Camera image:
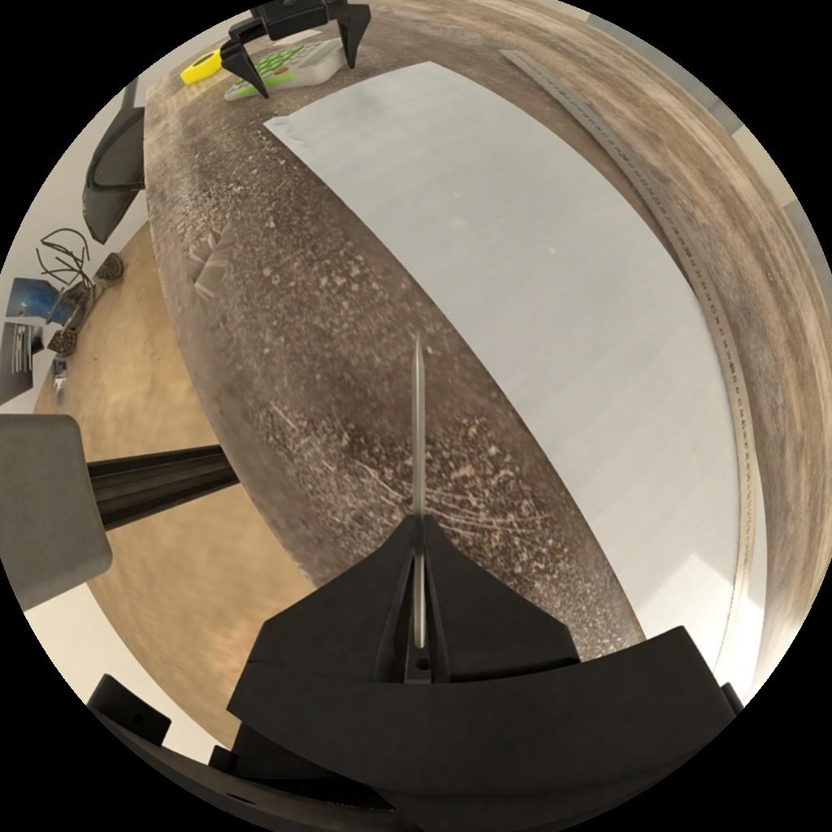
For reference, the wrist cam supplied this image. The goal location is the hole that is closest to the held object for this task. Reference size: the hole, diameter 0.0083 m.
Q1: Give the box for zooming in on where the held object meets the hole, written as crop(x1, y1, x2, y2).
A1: crop(360, 590, 460, 690)
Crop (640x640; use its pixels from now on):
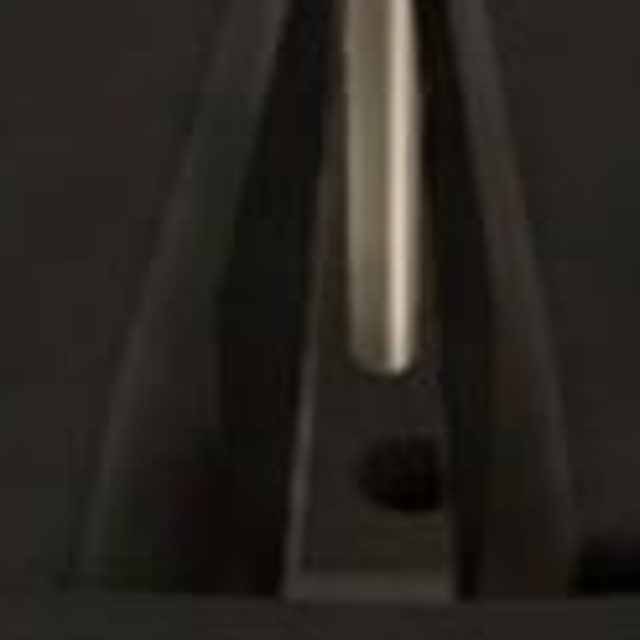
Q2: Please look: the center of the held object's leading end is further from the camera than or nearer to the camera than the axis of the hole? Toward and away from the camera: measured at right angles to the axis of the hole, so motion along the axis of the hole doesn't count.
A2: further
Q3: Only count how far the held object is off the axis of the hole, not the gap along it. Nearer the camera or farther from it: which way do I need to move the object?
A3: Nearer the camera.
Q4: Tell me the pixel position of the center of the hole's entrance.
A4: (413, 474)
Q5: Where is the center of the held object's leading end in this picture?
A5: (384, 357)
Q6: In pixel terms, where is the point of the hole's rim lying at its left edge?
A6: (353, 475)
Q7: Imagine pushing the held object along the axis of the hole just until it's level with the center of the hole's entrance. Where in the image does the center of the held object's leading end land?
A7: (386, 412)
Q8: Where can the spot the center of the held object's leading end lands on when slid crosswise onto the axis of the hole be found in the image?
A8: (412, 419)
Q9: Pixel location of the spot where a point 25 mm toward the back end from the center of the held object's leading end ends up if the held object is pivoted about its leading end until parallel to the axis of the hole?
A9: (376, 92)
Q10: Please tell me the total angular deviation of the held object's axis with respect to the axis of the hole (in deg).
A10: 1°
